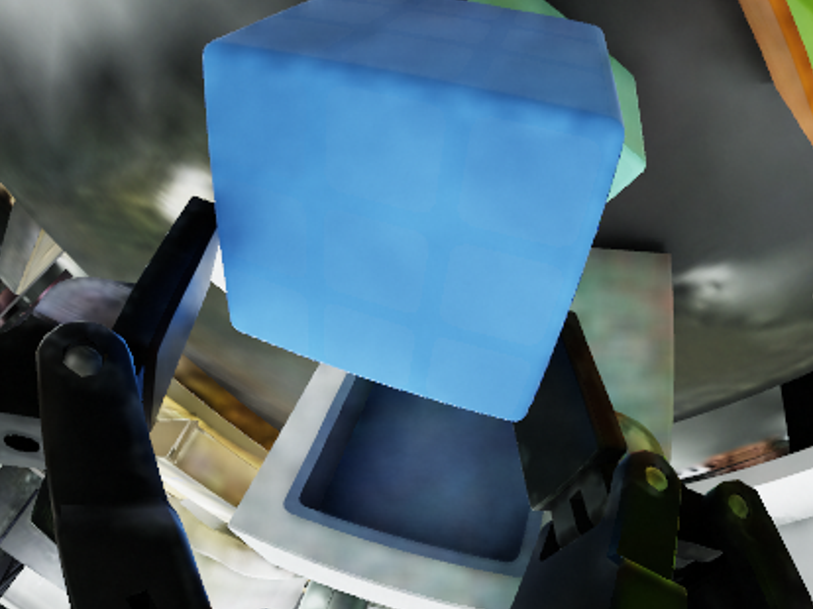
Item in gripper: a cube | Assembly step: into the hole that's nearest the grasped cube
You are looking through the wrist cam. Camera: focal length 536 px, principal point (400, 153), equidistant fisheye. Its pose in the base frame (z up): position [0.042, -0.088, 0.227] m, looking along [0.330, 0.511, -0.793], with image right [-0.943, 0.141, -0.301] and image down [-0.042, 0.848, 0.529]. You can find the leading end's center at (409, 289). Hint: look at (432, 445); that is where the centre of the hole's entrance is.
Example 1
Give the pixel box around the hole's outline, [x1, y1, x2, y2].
[291, 349, 558, 564]

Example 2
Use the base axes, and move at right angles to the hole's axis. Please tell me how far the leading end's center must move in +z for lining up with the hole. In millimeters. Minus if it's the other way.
7

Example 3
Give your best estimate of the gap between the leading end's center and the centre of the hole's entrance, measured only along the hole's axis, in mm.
60

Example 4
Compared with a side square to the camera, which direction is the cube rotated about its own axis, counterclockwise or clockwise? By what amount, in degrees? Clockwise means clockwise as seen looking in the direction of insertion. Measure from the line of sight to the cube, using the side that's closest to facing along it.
14 degrees clockwise

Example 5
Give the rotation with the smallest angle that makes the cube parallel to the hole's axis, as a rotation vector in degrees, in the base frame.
[-7, 0, 11]

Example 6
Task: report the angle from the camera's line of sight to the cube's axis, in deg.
48

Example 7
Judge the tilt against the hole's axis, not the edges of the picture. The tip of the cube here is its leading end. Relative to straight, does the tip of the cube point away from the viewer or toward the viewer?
toward

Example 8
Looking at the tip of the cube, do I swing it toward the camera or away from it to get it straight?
Away

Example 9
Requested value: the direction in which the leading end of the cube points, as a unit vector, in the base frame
[0.19, 0.97, 0.12]

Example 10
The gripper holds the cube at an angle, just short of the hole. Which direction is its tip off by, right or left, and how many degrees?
Left, 13 degrees

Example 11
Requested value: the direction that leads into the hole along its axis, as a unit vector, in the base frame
[0.00, 1.00, 0.00]

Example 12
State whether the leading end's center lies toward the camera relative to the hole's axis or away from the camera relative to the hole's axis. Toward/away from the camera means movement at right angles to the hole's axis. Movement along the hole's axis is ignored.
Away

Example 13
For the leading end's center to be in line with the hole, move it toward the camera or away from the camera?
Toward

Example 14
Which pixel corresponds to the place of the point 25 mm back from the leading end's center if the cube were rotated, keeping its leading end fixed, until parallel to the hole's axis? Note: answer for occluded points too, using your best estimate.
(391, 197)

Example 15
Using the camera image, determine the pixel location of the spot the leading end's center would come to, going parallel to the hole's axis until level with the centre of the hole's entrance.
(435, 424)

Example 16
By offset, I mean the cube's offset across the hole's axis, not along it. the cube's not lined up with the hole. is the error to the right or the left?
to the right

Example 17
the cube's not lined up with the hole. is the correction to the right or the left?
to the left
